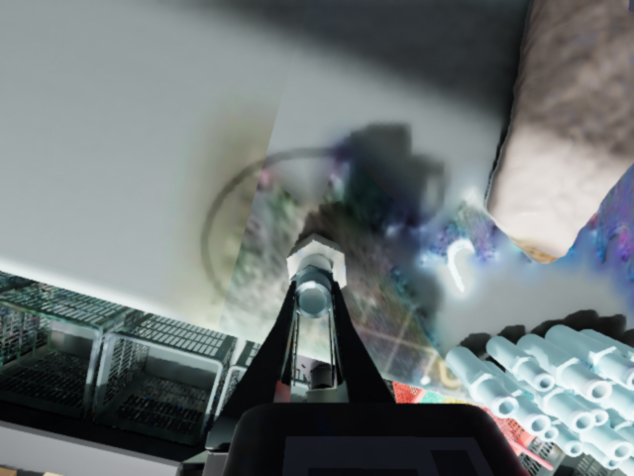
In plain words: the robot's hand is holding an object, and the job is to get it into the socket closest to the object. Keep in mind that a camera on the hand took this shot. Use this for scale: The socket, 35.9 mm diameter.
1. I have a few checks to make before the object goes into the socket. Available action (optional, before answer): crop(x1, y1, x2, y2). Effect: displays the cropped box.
crop(270, 210, 370, 310)
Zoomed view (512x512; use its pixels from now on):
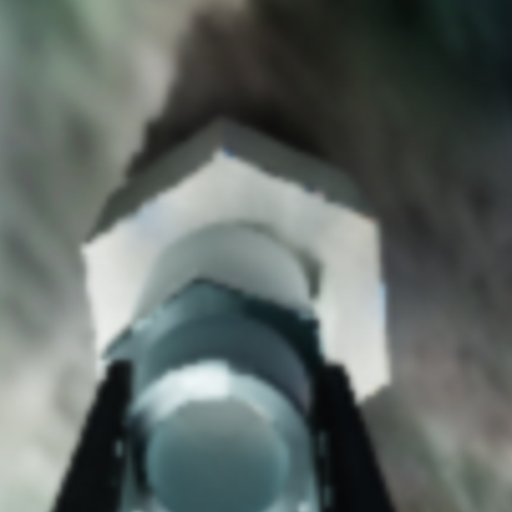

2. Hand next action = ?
Shift the object 2.5 mm right and 1.8 mm away from the camera. Then guide it straight in.
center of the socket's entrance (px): [238, 316]
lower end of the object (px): [224, 308]
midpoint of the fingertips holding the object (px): [219, 392]
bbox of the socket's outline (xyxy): [139, 220, 336, 408]
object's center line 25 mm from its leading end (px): [222, 358]
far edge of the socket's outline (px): [242, 409]
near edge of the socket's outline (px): [234, 219]
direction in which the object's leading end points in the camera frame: [0.00, -0.15, 0.99]

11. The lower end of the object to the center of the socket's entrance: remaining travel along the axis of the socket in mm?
Can't tell exactly from this far: probably 0 to 16 mm. A closer look would help.
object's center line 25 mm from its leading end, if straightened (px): [225, 359]
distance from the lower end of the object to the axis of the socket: 3.1 mm
